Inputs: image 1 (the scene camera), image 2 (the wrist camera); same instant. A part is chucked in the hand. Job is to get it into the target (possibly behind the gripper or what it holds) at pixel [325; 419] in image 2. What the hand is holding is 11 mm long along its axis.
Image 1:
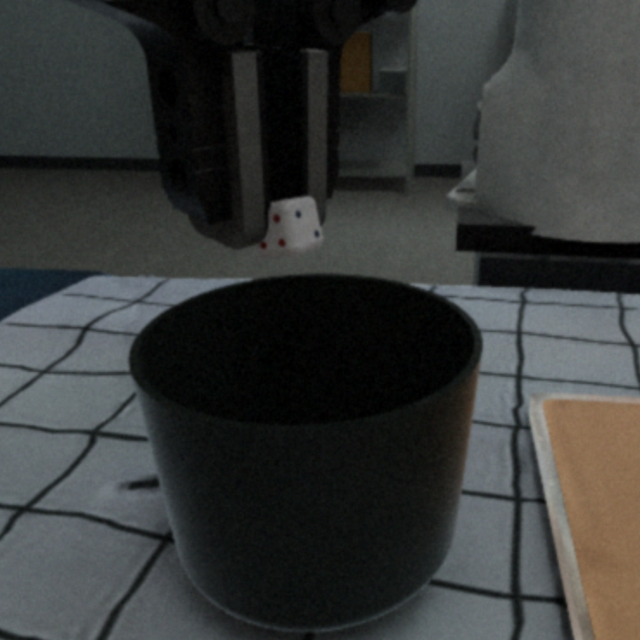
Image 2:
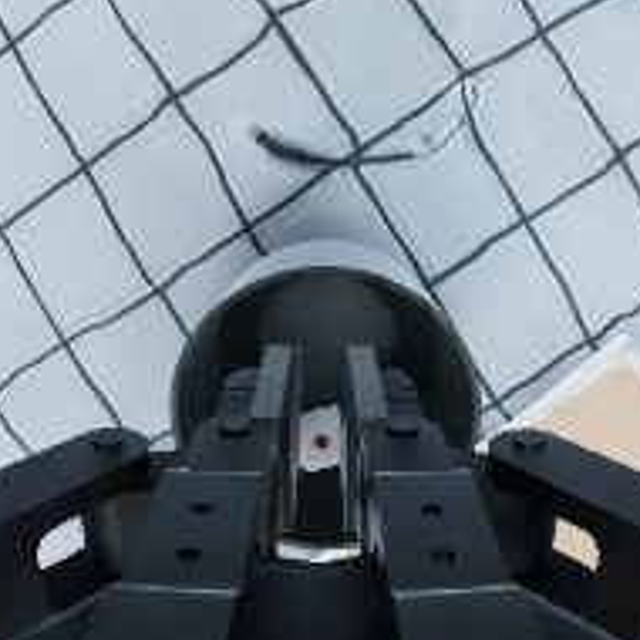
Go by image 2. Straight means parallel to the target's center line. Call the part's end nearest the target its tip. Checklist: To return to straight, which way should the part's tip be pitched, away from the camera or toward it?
The tip should be pitched 15° toward the camera.
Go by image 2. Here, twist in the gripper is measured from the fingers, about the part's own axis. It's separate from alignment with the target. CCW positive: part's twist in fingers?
+17°
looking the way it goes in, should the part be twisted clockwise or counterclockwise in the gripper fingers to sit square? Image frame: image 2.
clockwise
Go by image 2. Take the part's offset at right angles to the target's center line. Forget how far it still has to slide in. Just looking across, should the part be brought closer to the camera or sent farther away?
farther away
